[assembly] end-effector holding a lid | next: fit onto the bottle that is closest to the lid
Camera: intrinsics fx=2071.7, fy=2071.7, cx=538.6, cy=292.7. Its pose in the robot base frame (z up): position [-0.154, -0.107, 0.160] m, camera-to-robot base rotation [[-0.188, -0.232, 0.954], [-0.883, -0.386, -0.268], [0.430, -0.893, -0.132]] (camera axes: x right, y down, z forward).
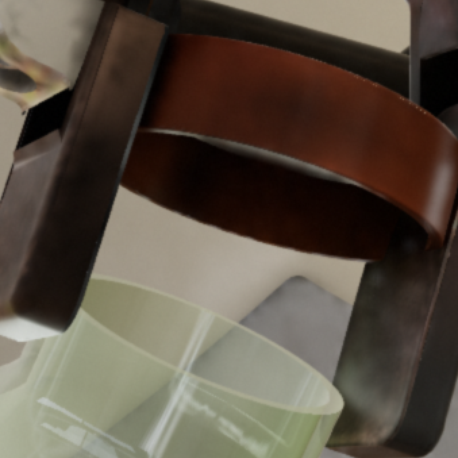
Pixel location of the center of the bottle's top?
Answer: (201, 341)

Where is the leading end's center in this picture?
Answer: (262, 199)

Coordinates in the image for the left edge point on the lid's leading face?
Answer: (80, 144)

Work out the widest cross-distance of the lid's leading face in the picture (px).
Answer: 375

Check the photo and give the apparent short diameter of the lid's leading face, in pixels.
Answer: 91

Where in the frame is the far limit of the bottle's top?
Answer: (214, 312)

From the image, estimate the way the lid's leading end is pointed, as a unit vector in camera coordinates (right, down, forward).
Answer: [-0.24, 0.94, -0.24]

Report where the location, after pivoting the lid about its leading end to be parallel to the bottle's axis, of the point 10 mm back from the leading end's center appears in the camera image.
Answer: (296, 125)

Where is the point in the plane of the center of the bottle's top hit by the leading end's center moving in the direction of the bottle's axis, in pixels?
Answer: (198, 339)

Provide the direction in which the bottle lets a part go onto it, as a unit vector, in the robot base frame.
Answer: [0.00, 0.00, -1.00]

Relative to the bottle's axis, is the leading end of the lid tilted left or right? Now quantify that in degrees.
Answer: 8° right

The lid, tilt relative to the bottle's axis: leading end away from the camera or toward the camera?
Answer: toward

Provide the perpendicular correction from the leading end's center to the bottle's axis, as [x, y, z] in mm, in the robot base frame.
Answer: [-0.4, -0.4, 0.0]
